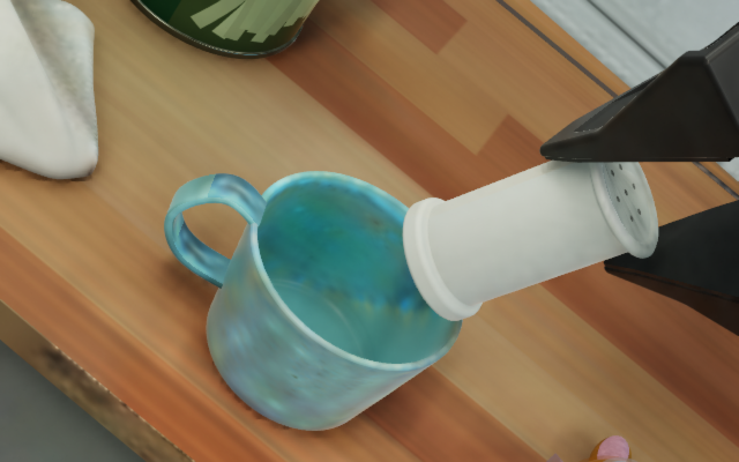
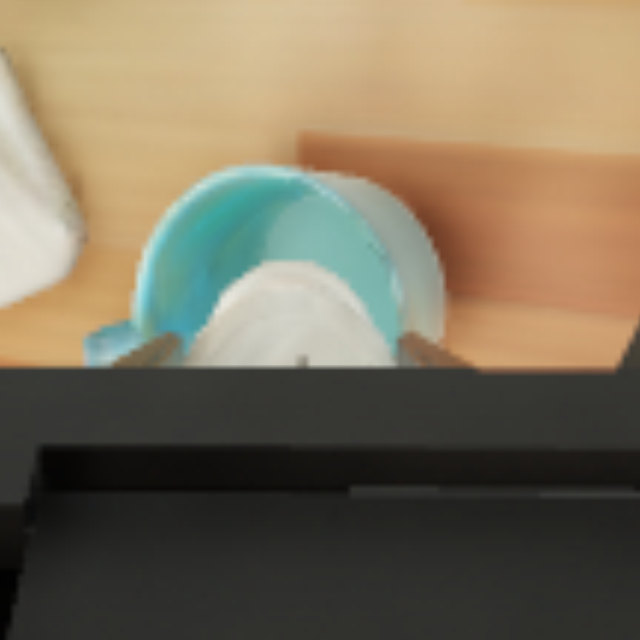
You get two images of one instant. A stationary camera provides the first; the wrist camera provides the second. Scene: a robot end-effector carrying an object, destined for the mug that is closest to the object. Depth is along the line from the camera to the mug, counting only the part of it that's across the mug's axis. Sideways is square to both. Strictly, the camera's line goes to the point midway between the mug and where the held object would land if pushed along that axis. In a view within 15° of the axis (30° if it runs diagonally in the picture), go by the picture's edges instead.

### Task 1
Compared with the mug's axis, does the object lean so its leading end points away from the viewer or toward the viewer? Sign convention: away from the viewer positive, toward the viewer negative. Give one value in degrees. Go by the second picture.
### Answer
26

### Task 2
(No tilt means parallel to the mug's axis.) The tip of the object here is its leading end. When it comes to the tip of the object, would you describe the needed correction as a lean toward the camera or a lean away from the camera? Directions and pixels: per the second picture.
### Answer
Toward

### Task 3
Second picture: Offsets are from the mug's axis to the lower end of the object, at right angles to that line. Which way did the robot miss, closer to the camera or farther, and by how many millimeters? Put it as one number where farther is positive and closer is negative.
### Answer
-11.7 mm

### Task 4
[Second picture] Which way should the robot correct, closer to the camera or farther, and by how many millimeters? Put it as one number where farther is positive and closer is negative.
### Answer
+11.7 mm

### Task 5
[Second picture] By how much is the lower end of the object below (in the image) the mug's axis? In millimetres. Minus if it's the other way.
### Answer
5.6
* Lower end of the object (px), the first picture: (435, 262)
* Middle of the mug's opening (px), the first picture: (361, 265)
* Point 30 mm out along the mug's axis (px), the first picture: (424, 190)
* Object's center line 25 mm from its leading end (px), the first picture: (527, 228)
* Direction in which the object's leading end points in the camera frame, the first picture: [-0.82, 0.32, 0.48]
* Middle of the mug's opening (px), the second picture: (262, 329)
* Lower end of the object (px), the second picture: (290, 353)
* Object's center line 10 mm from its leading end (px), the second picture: (290, 363)
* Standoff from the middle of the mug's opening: 14.8 mm
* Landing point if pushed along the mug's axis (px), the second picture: (325, 333)
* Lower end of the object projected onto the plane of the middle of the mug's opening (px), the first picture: (404, 297)
